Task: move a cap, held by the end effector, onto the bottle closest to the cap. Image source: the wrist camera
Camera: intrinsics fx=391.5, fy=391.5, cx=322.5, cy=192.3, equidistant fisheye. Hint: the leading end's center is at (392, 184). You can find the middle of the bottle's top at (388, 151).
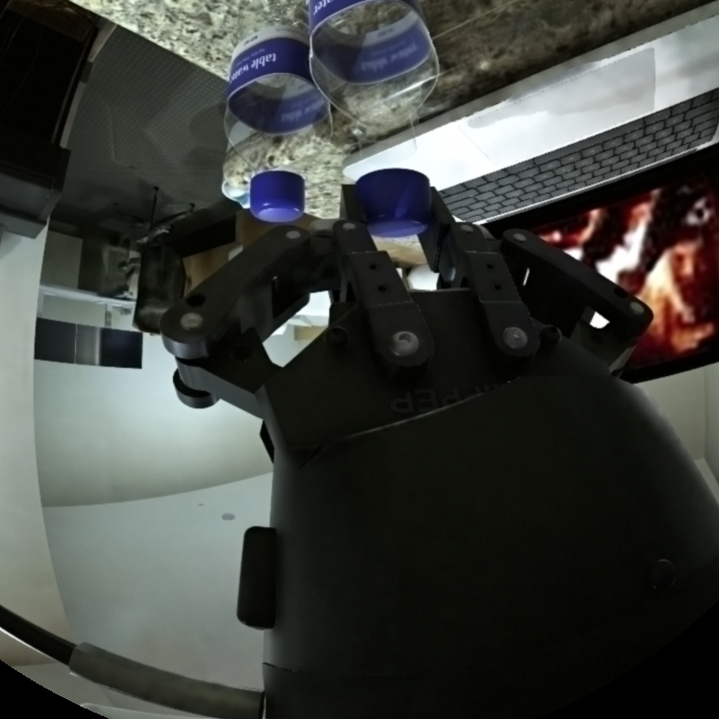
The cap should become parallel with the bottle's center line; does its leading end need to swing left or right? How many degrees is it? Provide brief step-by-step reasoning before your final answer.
Leading end at (392, 184)
20 mm back along its center line: (394, 229)
If it were straight, that would be at (398, 229)
The difference has a component of 3.5 px left
At about 2.49 px/mm, that's 3.5 / 2.49 = 1.4 mm
Its tail end leans asin(1.4 / 20) = 4° that way, so its leading end points right
Answer: Left, 4°
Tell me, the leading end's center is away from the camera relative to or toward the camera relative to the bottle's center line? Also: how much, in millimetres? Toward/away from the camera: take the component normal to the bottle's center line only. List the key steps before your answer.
Leading end at (392, 184), bottle at (388, 151)
Gap along the axis ≈ 16.4 mm
Pushed straight on, it lands at (388, 149)
Its miss has a component of 2.2 px toward the camera
Scale that way ≈ 1.08 px/mm
Offset = 2.2 / 1.08 = 2.0 mm
Answer: Toward, 2.0 mm
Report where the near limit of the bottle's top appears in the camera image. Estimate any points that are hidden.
(386, 137)
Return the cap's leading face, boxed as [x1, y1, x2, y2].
[355, 167, 429, 197]
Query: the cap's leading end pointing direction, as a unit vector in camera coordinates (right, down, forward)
[0.03, -0.92, 0.38]
